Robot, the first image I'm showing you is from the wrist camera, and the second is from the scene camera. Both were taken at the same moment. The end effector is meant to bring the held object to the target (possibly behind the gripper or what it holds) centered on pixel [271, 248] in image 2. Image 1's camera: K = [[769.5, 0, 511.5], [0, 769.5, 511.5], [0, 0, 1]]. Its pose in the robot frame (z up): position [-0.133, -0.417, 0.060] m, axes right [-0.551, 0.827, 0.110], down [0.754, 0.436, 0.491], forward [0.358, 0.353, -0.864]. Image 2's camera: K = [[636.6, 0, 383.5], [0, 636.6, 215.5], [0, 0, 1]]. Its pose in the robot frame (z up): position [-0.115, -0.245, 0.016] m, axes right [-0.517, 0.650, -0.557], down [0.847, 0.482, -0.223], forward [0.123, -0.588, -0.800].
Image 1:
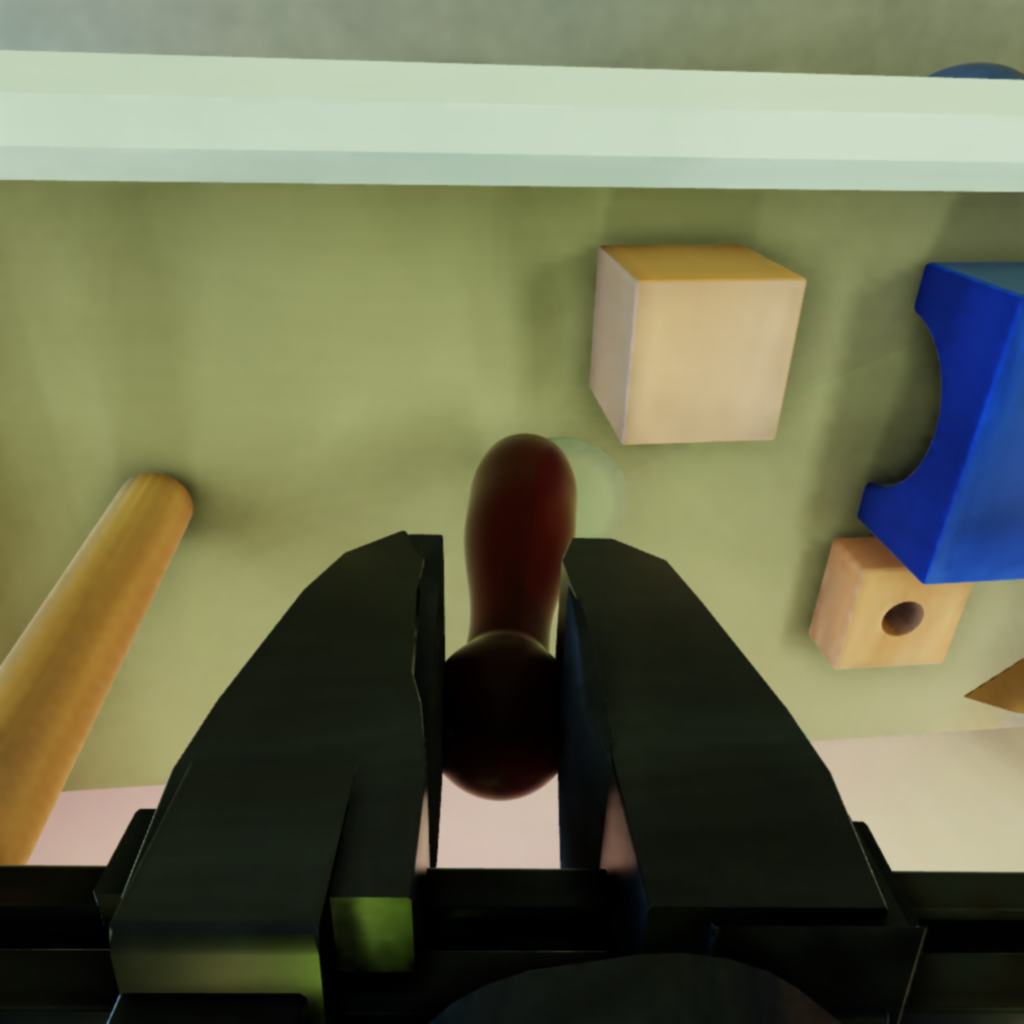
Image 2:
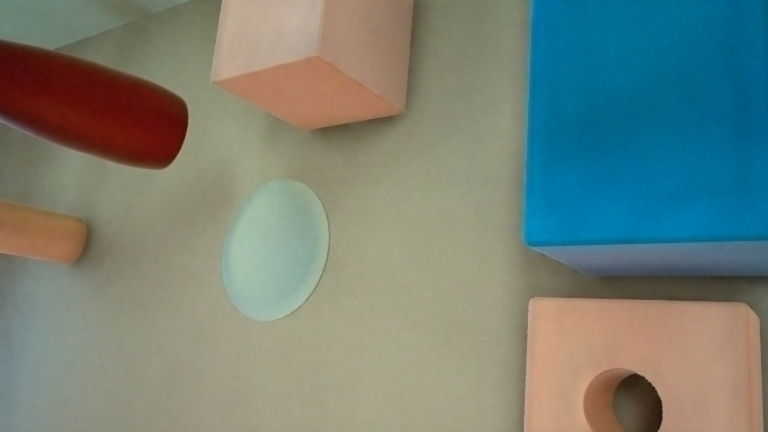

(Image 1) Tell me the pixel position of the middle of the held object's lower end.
(525, 473)
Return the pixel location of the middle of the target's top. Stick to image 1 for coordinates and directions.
(555, 506)
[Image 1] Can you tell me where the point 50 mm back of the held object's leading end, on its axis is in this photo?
(508, 646)
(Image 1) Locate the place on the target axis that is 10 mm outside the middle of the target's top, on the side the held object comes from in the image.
(562, 528)
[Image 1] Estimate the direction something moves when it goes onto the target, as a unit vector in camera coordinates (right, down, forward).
[-0.11, -0.49, 0.86]
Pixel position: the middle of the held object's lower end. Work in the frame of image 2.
(169, 133)
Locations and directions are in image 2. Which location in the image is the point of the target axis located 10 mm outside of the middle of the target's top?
(240, 240)
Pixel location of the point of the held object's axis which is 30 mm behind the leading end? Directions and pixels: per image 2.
(22, 86)
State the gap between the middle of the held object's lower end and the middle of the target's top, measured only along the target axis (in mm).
25.0 mm
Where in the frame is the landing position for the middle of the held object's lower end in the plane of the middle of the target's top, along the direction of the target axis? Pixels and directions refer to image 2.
(251, 166)
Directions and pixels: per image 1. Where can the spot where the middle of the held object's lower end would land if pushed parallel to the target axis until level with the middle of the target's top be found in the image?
(511, 421)
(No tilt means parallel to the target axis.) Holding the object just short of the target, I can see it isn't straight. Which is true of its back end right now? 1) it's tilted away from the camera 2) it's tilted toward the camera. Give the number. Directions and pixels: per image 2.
1
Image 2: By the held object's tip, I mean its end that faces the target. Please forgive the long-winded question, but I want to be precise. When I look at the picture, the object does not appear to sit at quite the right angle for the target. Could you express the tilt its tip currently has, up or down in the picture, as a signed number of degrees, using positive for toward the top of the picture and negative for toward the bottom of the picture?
+2.8°
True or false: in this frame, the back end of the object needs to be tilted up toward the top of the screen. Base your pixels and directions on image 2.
True
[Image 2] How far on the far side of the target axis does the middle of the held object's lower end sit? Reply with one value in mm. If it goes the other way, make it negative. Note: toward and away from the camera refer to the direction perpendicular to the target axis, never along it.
16.1
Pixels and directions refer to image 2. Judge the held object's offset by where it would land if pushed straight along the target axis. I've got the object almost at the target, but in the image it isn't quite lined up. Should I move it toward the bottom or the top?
bottom
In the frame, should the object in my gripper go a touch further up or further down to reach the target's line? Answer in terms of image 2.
down
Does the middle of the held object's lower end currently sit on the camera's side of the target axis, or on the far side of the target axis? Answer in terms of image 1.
Camera's side
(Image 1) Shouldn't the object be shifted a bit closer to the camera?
No
